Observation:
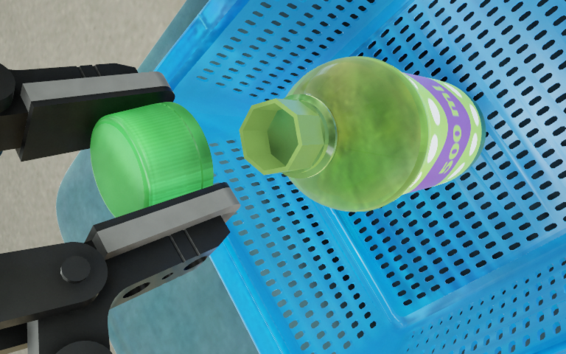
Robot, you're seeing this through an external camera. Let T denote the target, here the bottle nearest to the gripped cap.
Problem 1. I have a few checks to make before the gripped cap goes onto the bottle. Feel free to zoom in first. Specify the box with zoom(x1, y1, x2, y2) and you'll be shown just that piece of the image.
zoom(120, 30, 380, 290)
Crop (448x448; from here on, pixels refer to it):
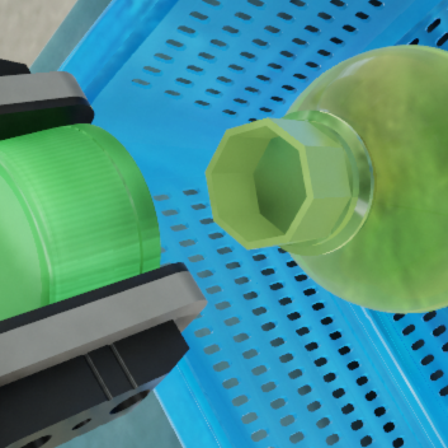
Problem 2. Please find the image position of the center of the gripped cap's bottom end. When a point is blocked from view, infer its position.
(101, 220)
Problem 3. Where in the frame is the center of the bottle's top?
(257, 184)
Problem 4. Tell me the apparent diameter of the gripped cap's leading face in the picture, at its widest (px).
196 px
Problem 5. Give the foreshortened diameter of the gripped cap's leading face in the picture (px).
104 px
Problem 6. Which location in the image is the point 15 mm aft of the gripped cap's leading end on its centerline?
(14, 243)
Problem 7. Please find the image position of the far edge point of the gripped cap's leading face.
(51, 218)
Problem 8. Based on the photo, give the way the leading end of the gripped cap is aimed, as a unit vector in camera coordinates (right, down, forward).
[0.69, -0.25, 0.68]
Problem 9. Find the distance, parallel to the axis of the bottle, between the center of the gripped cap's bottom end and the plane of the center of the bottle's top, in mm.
35.7 mm
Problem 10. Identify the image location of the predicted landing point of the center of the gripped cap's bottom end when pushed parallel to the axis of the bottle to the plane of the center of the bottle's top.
(234, 211)
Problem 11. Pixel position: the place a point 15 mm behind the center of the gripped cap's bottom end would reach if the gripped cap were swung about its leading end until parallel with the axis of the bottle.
(25, 225)
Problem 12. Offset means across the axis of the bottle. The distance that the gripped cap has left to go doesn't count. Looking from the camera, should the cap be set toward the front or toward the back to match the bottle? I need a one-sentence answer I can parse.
It should be set toward the front.
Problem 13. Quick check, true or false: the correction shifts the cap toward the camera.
True
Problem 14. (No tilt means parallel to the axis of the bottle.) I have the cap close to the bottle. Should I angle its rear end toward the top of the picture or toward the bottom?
Top
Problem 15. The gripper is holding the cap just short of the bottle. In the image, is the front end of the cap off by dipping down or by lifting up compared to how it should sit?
up
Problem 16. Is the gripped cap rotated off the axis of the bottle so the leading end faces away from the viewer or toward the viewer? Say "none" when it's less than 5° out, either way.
toward
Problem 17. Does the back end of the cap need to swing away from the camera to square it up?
No
